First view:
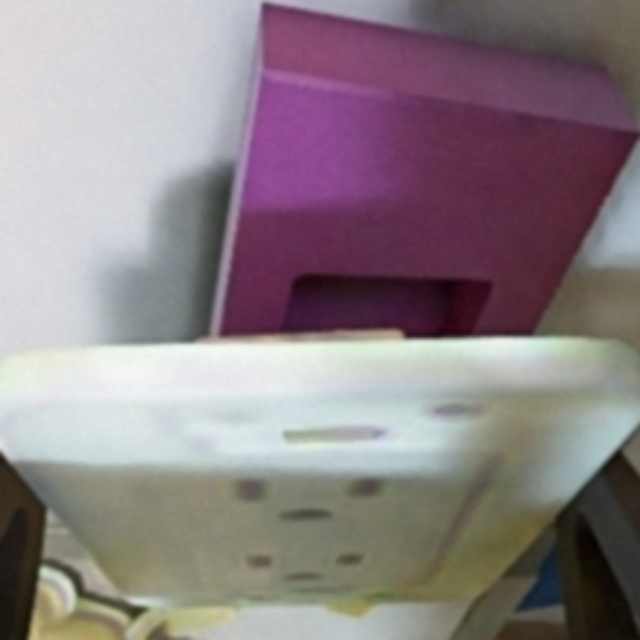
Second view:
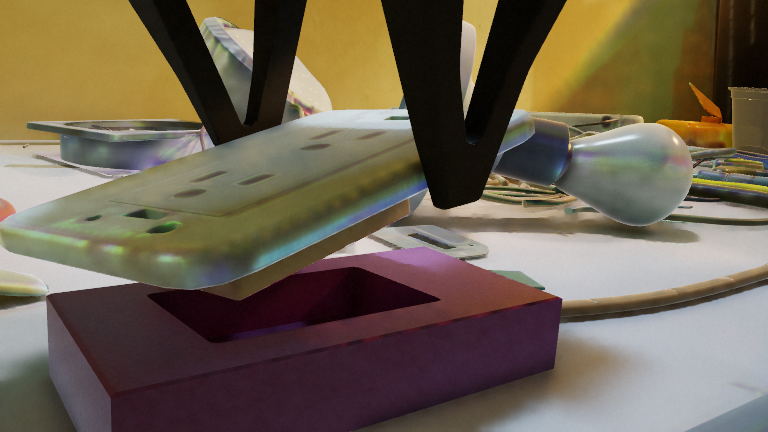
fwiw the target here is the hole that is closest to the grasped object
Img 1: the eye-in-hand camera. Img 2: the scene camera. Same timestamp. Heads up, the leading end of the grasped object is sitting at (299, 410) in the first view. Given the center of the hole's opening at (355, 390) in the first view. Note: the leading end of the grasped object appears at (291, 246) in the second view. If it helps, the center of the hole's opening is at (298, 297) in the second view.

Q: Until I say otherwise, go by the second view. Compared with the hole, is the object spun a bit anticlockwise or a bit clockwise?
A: anticlockwise
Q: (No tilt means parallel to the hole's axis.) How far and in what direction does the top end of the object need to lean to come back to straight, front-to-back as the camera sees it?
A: 6° away from the camera
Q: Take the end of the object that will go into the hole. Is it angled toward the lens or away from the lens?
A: Away from the lens
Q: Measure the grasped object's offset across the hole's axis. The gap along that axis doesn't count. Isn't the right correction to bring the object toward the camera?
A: Yes
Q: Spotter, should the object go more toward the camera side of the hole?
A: Yes
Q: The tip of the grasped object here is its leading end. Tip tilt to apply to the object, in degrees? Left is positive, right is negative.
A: +13°
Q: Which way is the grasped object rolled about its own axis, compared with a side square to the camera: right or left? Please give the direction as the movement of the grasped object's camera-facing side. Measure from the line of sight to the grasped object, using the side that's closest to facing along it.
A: Right
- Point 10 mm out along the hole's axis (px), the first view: (359, 431)
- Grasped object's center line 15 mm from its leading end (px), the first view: (296, 489)
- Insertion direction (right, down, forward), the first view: [-0.08, -0.72, 0.69]
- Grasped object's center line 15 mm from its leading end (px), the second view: (280, 193)
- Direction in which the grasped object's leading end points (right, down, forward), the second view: [0.15, 0.93, 0.33]
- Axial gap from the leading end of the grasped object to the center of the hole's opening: 9.6 mm
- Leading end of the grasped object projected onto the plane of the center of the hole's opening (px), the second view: (290, 281)
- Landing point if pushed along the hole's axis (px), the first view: (297, 370)
